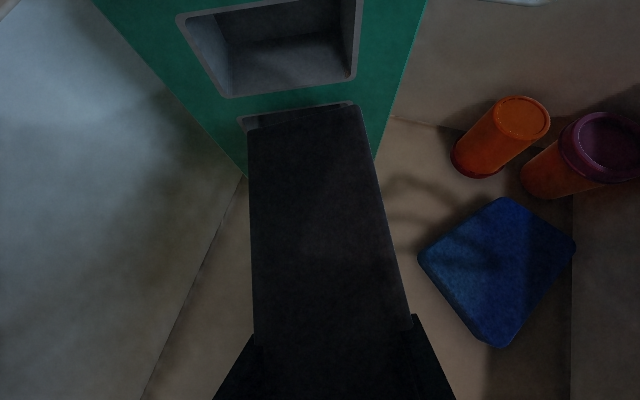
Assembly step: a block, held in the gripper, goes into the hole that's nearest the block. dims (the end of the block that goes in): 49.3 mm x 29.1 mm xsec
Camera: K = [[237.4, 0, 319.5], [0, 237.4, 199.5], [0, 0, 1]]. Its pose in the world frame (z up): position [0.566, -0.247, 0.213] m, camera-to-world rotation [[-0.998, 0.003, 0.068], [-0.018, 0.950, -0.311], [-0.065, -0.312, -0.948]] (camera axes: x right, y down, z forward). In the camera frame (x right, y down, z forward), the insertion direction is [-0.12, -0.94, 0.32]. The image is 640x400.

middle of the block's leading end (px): (308, 134)
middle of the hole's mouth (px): (299, 129)
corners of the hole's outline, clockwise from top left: (240, 117), (348, 102), (345, 139), (260, 151)
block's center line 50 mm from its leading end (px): (323, 240)
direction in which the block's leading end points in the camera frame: [-0.13, -0.94, 0.33]
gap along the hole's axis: 11.2 mm
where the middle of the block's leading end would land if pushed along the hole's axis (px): (306, 114)
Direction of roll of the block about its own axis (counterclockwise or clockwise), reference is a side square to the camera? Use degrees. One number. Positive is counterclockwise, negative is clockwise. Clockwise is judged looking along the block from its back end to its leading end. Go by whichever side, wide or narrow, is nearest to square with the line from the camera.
+10
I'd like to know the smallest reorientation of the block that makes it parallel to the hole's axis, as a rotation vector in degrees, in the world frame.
[-1, 0, -1]
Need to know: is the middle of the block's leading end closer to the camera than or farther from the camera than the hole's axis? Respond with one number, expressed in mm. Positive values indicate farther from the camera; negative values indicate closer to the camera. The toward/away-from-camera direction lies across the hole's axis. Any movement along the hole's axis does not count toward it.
-11.7
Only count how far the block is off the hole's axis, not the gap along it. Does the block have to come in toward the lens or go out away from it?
out
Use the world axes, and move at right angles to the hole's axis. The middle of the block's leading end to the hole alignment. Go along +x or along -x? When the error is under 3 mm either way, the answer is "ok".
+x
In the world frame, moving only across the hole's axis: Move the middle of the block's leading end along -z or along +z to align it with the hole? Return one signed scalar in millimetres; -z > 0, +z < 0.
+11.4
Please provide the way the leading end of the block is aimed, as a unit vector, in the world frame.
[0.15, -0.99, -0.01]
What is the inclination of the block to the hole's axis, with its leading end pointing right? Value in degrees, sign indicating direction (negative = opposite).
-1
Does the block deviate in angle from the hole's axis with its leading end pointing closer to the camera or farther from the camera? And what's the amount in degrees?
farther, 1 deg
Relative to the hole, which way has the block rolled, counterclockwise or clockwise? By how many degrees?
counterclockwise, 8 deg
